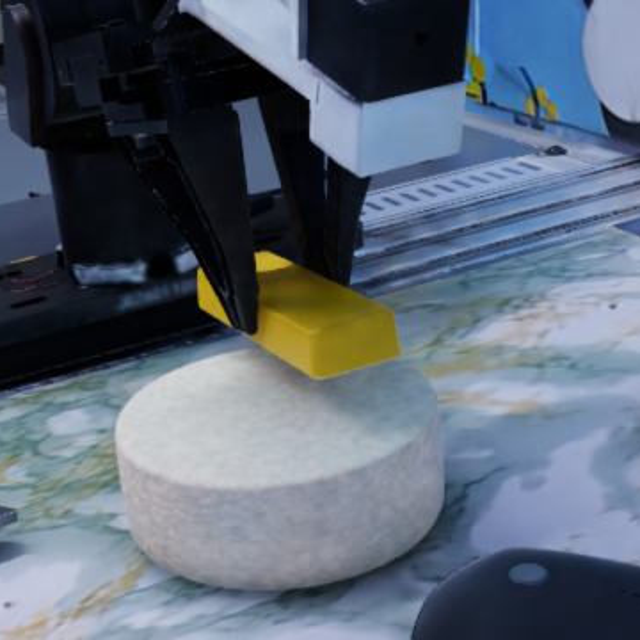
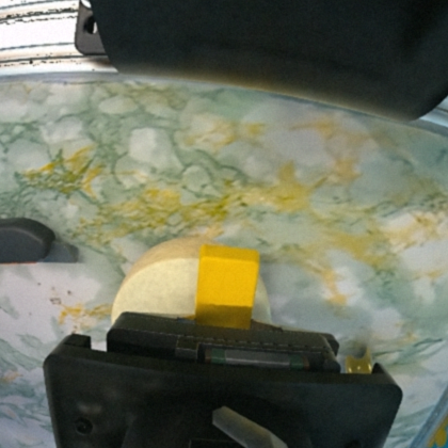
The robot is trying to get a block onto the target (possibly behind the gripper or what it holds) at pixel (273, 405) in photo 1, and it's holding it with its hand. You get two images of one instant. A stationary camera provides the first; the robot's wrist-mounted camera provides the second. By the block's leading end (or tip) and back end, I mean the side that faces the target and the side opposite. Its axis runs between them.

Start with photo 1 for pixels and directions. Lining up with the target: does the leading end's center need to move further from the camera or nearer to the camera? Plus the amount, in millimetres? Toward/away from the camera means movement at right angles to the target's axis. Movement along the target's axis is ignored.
24.6 mm nearer

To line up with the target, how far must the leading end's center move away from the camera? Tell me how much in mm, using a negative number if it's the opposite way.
-24.6

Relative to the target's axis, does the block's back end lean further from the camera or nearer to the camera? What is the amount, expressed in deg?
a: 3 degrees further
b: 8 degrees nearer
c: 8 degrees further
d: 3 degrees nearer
a

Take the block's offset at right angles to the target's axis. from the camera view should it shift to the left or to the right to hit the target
to the left

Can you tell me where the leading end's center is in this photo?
(292, 330)

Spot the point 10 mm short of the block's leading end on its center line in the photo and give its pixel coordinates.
(288, 301)

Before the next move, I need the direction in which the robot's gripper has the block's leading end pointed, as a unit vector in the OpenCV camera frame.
[0.14, 0.94, 0.31]

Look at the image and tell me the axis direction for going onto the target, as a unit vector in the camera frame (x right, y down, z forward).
[0.13, 0.92, 0.36]

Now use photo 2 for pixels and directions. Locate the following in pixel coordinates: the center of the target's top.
(189, 333)

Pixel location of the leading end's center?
(220, 325)

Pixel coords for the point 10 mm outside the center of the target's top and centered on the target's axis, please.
(188, 343)

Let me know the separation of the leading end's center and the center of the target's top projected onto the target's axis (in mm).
14.6

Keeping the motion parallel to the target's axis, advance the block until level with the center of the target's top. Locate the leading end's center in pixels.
(221, 311)

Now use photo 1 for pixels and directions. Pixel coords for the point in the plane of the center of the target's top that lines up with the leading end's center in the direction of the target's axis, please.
(296, 370)

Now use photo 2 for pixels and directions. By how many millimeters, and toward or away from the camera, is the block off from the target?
19.3 mm toward the camera.

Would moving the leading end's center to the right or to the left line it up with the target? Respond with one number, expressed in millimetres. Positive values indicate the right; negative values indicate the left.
-17.5

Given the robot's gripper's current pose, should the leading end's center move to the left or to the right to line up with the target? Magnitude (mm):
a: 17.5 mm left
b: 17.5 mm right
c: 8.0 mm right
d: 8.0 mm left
a
